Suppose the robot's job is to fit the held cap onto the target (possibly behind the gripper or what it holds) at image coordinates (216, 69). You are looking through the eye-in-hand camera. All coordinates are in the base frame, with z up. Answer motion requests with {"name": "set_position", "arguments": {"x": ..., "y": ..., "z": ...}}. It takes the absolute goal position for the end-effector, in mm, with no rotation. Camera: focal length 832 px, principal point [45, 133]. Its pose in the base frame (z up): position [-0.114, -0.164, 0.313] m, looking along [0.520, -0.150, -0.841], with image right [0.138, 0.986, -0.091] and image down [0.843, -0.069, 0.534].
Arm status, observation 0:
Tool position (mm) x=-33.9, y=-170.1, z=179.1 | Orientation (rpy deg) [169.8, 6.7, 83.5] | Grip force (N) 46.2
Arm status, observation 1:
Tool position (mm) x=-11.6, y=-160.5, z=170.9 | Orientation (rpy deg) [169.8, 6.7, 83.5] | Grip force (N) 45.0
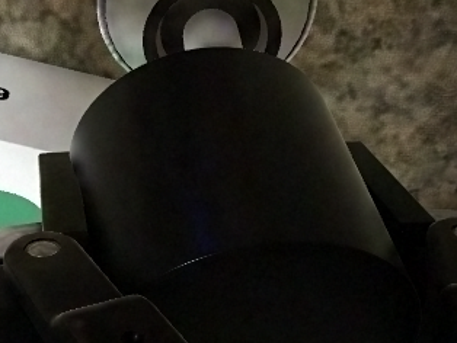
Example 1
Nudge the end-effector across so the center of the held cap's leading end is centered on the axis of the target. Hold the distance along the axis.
{"name": "set_position", "arguments": {"x": -22.2, "y": -155.5, "z": 170.9}}
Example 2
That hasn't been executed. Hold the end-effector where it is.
{"name": "set_position", "arguments": {"x": -11.6, "y": -160.5, "z": 170.9}}
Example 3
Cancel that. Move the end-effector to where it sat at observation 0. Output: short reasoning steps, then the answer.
Now at x=-11.6, y=-160.5, z=170.9
Move by x=-22.3, y=-9.6, z=8.2
x: -11.6 - 22.3 = -33.9
y: -160.5 - 9.6 = -170.1
z: 170.9 + 8.2 = 179.1
=> {"name": "set_position", "arguments": {"x": -33.9, "y": -170.1, "z": 179.1}}
